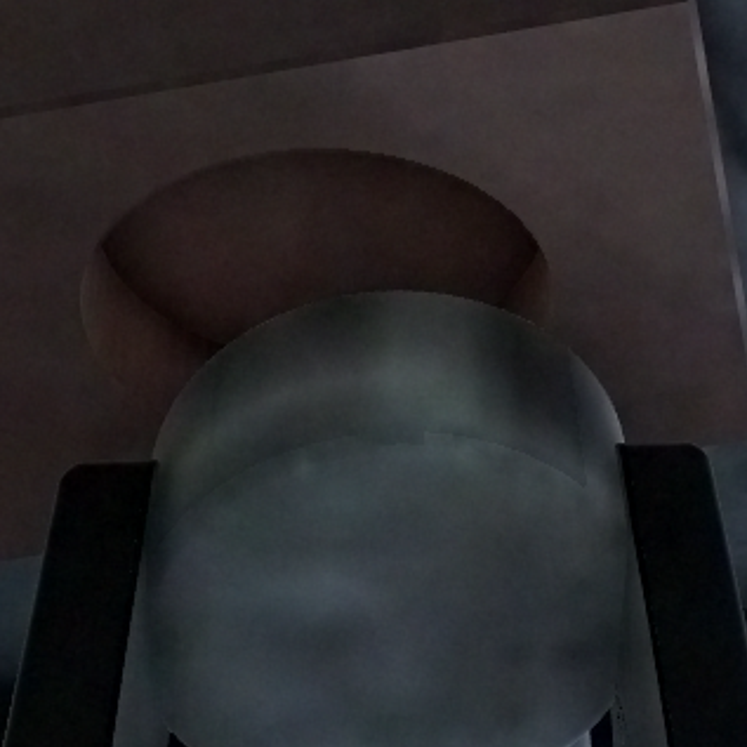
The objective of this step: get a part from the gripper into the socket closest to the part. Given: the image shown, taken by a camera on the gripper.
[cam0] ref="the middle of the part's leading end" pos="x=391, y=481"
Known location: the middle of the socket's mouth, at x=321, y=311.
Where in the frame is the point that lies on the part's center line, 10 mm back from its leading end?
x=394, y=573
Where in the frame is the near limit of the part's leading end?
x=395, y=288
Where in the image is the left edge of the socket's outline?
x=80, y=313
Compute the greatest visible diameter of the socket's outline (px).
473
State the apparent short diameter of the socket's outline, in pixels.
300
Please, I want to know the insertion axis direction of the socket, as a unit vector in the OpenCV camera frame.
[-0.09, -0.68, 0.72]
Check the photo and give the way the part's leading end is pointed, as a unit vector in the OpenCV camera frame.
[-0.12, -0.49, 0.87]
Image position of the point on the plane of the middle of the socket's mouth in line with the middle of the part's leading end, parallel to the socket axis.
x=390, y=356
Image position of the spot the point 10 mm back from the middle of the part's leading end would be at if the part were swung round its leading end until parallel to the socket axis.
x=392, y=595
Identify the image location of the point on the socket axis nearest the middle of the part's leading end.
x=317, y=438
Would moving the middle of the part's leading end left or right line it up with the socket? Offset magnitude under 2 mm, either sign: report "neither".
left
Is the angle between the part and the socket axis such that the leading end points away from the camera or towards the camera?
away
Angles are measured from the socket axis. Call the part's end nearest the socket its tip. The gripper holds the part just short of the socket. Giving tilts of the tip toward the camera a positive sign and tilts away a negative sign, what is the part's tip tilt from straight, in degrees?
-14°
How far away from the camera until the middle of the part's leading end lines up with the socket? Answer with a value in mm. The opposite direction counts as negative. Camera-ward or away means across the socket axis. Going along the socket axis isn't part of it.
-6
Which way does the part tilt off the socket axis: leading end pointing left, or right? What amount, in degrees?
0°
